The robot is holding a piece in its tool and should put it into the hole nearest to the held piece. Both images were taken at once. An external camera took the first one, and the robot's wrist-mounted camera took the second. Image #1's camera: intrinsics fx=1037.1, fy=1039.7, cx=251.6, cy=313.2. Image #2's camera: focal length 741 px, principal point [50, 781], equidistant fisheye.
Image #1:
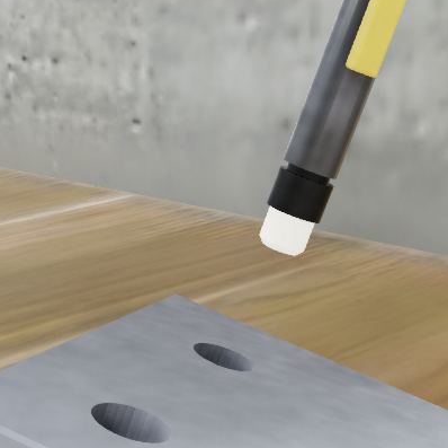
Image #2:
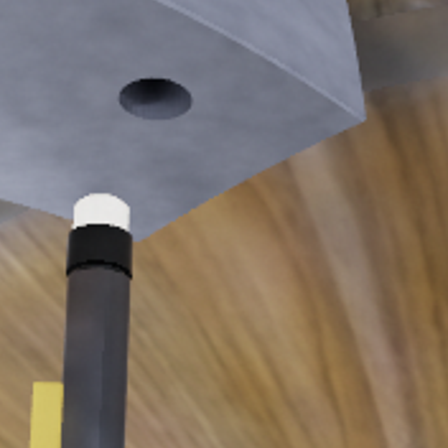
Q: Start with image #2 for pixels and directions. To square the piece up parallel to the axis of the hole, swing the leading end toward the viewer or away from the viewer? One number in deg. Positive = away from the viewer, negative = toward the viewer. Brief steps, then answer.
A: If it were straight, the piece would be seen about 57° from end-on
It's seen about 58° from end-on
Its tail end leans 58 - 57 = 1° away from the viewer, so its leading end points toward the viewer
Final answer: 1
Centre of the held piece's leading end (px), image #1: [279, 248]
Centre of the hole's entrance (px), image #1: [223, 357]
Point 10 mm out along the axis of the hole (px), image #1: [247, 291]
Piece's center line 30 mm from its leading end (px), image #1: [365, 23]
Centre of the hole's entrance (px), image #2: [155, 99]
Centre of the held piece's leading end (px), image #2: [101, 204]
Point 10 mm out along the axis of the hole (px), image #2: [154, 156]
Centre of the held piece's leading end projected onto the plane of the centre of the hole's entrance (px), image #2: [106, 96]
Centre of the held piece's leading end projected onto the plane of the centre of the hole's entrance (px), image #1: [233, 373]
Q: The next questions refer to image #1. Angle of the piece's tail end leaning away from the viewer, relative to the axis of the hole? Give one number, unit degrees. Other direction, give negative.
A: 1
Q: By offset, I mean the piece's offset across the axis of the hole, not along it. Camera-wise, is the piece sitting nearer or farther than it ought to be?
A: nearer
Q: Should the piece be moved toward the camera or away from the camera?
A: away from the camera
